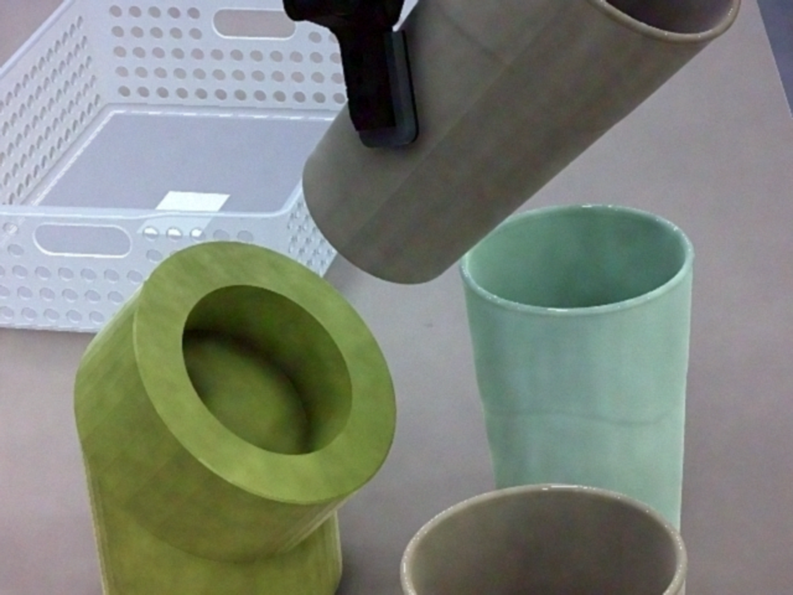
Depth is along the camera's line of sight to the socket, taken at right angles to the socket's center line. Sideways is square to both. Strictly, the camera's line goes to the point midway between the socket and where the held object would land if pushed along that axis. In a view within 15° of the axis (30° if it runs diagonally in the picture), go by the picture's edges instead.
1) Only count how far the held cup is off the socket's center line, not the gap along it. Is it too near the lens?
No
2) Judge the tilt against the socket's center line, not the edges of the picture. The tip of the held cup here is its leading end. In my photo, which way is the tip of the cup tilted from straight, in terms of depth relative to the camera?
Toward the camera
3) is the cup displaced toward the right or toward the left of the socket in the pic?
toward the left
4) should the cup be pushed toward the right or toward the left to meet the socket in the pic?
toward the right
